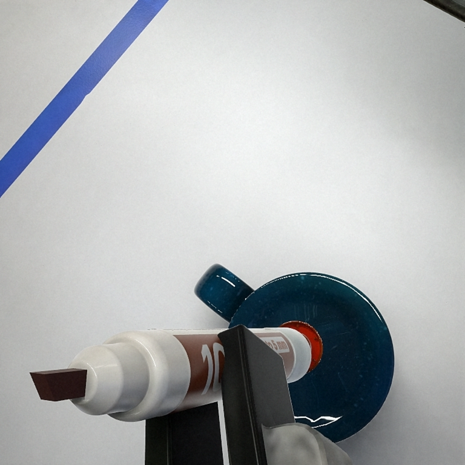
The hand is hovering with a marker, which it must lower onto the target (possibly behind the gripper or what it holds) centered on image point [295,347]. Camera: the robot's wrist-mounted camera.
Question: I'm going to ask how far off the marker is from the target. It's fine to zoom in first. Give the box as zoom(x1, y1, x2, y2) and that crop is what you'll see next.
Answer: zoom(240, 320, 340, 420)
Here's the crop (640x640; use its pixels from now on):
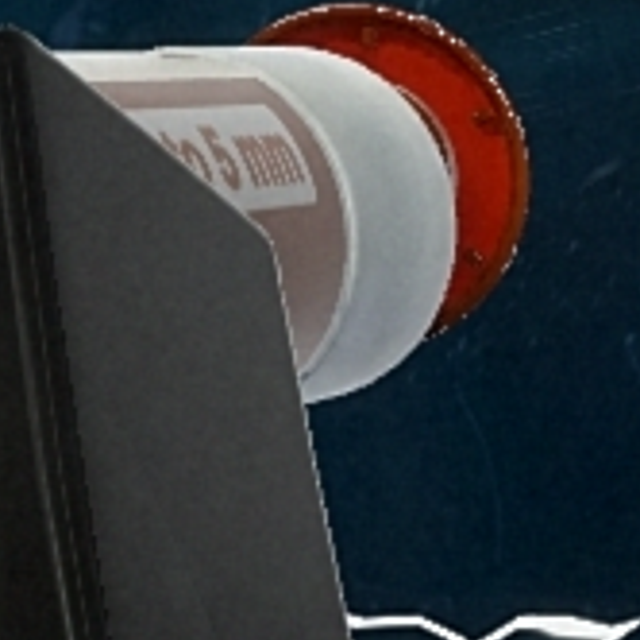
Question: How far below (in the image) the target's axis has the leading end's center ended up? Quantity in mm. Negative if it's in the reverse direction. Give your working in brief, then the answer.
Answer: Leading end at (293, 221), target at (351, 173)
Gap along the axis ≈ 4.0 mm
Pushed straight on, it lands at (298, 222)
Its miss has a component of 48.5 px toward the bottom of the picture
Scale that way ≈ 19.04 px/mm
Offset = 48.5 / 19.04 = 2.5 mm
=> 2.5
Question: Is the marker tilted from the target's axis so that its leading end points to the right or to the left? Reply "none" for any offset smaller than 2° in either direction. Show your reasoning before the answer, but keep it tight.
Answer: Leading end at (293, 221)
10 mm back along its center line: (227, 230)
If it were straight, that would be at (280, 219)
The difference has a component of 54.3 px to the left
At about 19.88 px/mm, that's 54.3 / 19.88 = 2.7 mm
Its tail end leans asin(2.7 / 10) = 16° that way, so its leading end points to the right
=> Right
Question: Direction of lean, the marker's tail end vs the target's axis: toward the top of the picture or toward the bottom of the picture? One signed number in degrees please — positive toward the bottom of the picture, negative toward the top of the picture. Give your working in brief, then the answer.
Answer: Leading end at (293, 221)
10 mm back along its center line: (227, 230)
If it were straight, that would be at (280, 219)
The difference has a component of 11.1 px toward the bottom of the picture
At about 20.48 px/mm, that's 11.1 / 20.48 = 0.5 mm
Its tail end leans asin(0.5 / 10) = 3° that way, so its leading end points toward the top of the picture
=> 3
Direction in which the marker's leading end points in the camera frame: [0.42, 0.15, 0.89]
